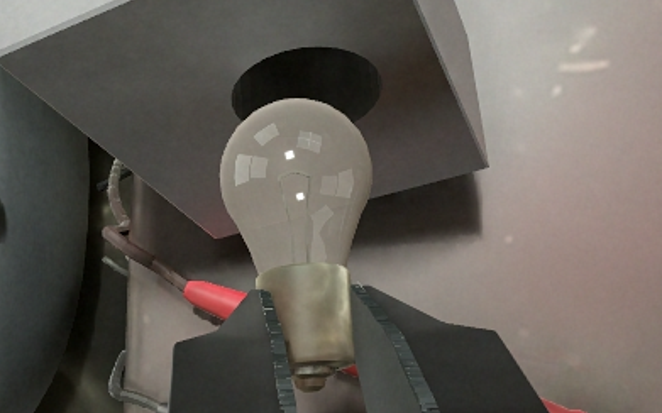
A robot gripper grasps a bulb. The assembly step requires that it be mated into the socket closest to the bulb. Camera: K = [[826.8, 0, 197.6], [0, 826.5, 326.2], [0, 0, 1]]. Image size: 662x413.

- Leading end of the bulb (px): (290,106)
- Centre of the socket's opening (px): (305,95)
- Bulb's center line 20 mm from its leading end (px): (298,219)
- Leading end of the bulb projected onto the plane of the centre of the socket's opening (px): (288,90)
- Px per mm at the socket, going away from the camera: 3.4
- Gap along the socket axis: 3.1 mm
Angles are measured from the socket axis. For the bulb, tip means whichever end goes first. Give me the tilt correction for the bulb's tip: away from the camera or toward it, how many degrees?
Away from the camera, 10°
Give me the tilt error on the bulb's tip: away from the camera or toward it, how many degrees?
Toward the camera, 10°
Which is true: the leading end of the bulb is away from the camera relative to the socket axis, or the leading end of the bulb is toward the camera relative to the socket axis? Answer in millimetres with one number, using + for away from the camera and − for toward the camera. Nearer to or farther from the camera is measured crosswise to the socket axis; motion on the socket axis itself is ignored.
-2.2
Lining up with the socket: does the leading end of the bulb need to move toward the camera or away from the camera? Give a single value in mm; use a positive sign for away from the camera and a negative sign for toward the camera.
2.2
